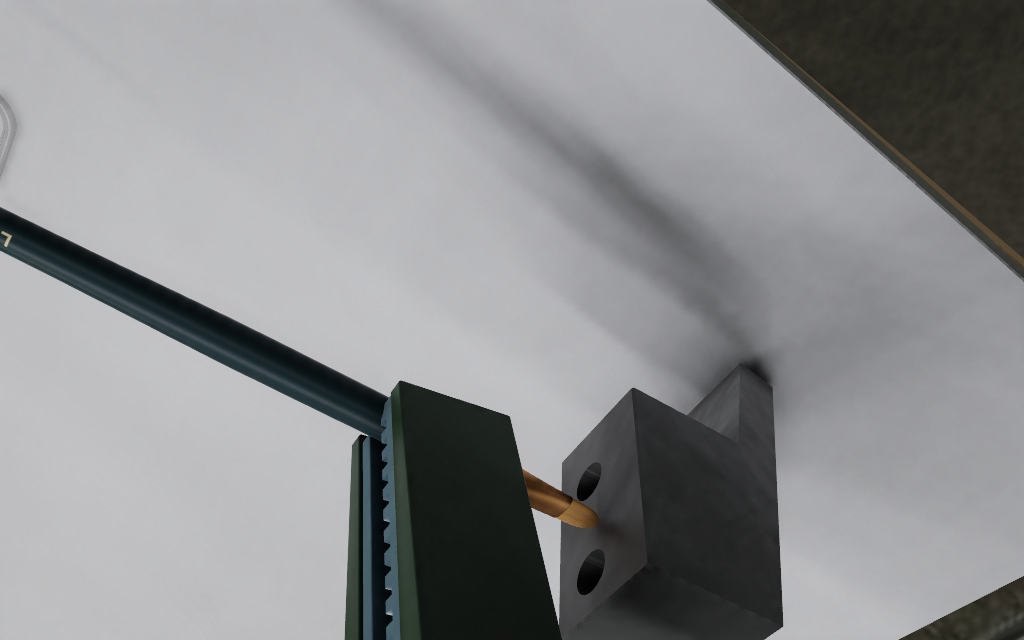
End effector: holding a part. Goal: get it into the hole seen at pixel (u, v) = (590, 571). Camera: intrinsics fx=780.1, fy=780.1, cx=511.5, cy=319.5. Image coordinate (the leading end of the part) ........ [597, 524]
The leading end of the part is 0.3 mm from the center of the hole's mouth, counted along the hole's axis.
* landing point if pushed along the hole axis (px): [598, 525]
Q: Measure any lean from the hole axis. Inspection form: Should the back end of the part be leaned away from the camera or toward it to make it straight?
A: The back end should be leaned 2° away from the camera.
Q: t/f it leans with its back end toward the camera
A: true
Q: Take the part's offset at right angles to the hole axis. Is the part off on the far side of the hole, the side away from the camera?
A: Yes
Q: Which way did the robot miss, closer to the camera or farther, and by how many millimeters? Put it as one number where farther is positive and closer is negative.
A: +4.4 mm
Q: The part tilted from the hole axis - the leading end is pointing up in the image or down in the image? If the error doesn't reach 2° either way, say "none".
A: none
